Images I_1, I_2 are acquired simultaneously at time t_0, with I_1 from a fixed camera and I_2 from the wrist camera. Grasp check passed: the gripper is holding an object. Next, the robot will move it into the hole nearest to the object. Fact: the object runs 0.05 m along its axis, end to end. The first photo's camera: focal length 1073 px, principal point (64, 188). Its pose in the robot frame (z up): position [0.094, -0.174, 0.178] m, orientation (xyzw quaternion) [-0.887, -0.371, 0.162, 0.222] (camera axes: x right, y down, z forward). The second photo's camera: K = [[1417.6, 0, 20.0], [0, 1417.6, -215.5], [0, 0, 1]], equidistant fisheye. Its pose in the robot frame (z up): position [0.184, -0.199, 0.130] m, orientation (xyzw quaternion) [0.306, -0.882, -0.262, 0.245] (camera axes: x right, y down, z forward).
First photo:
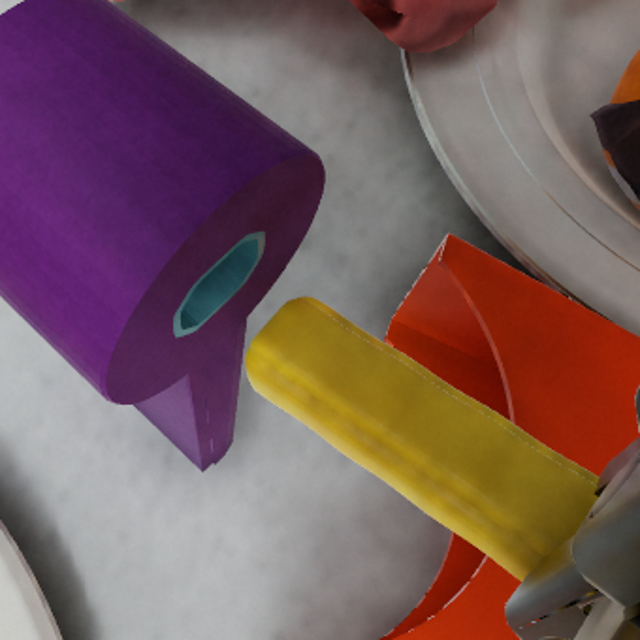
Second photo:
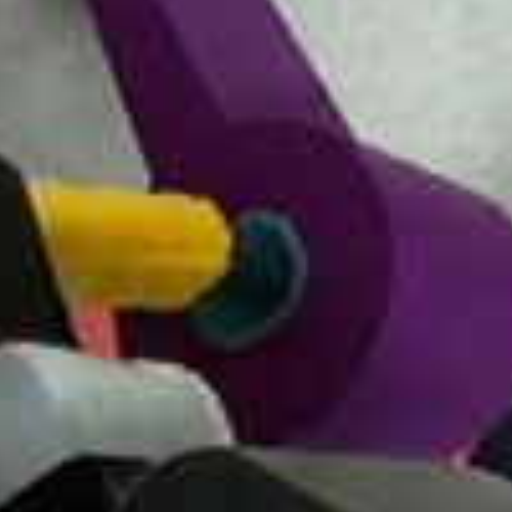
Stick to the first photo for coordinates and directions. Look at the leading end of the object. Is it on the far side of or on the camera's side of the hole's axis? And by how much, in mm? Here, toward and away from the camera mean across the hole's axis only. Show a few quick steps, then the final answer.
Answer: The first photo: leading end at (269, 333), hole at (219, 284)
The second photo: leading end at (192, 252), hole at (244, 280)
Let g be the gap along the axis, d the offset away from the first photo's camera, and s the offset downward in the first photo
s ≈ 0.6 mm
In the first photo it looks 8.3 mm out along the axis: 0.95 g + 0.3 d = 8.3
In the second photo it looks 6.2 mm out along the axis: 0.6 g + 0.73 d - 0.33 s = 6.2
Solving: g = 8.1 mm, d = 2.1 mm
=> 2.1 mm to the far side
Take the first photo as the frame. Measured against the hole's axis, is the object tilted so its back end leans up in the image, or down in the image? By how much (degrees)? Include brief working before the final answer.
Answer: Leading end at (269, 333)
30 mm back along its center line: (497, 486)
If it were straight, that would be at (480, 513)
The difference has a component of 30.6 px up in the image
At about 9.39 px/mm, that's 30.6 / 9.39 = 3.3 mm
Its back end leans asin(3.3 / 30) = 6° that way, so its leading end points down in the image
=> 6 deg up
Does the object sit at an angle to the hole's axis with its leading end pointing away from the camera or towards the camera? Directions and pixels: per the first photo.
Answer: away
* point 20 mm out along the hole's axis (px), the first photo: (349, 394)
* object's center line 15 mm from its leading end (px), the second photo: (104, 248)
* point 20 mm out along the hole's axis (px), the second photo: (129, 248)
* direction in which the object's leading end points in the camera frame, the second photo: [0.68, 0.27, 0.68]
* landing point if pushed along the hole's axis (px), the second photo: (235, 264)
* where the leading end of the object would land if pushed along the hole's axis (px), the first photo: (220, 291)
